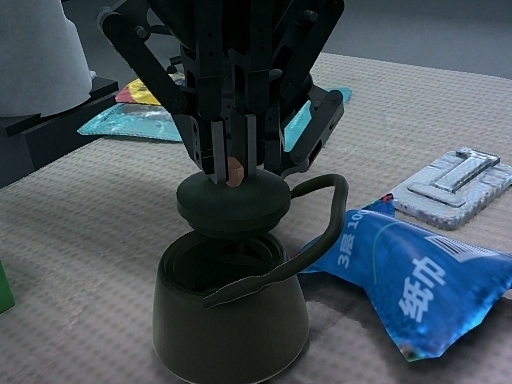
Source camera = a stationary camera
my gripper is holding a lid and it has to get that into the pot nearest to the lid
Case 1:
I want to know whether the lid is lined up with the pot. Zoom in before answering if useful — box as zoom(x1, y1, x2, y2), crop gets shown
zoom(100, 90, 380, 370)
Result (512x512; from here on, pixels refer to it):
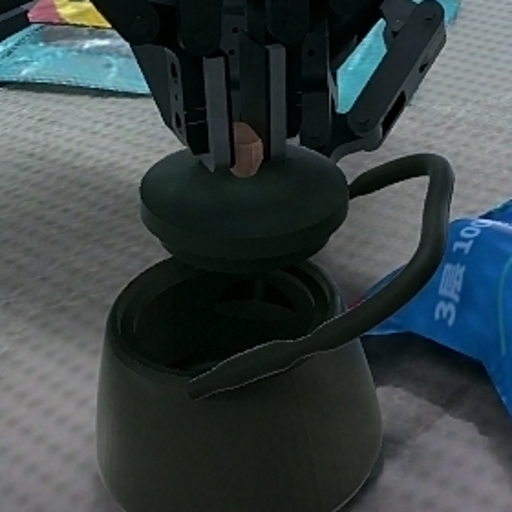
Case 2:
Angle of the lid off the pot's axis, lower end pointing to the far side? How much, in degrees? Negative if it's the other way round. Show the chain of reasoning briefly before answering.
If it were straight, the lid would be seen about 58° from end-on
It's seen about 59° from end-on
Its back end leans 59 - 58 = 1° to the far side, so its lower end points to the near side
=> -1
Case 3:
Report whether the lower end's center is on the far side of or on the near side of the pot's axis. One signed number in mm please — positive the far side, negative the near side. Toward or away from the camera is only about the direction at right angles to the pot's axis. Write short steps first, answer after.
Lower end at (244, 225), pot at (223, 304)
Gap along the axis ≈ 23.6 mm
Pushed straight in, it lands at (251, 286)
Its miss has a component of 14.6 px to the far side
Scale that way ≈ 1.76 px/mm
Offset = 14.6 / 1.76 = 8.3 mm
=> 8.3
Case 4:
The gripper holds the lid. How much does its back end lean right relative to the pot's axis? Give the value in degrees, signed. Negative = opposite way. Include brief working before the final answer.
Lower end at (244, 225)
30 mm back along its center line: (243, 141)
If it were straight, that would be at (235, 142)
The difference has a component of 7.9 px right
At about 3.25 px/mm, that's 7.9 / 3.25 = 2.4 mm
Its back end leans asin(2.4 / 30) = 5° that way, so its lower end points left
=> 5
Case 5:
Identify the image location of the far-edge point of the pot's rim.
(217, 246)
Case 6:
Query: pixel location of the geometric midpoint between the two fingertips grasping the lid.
(237, 134)
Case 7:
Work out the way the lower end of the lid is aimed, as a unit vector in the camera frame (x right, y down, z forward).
[0.00, 0.88, 0.48]
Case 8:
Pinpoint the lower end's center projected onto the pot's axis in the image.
(215, 243)
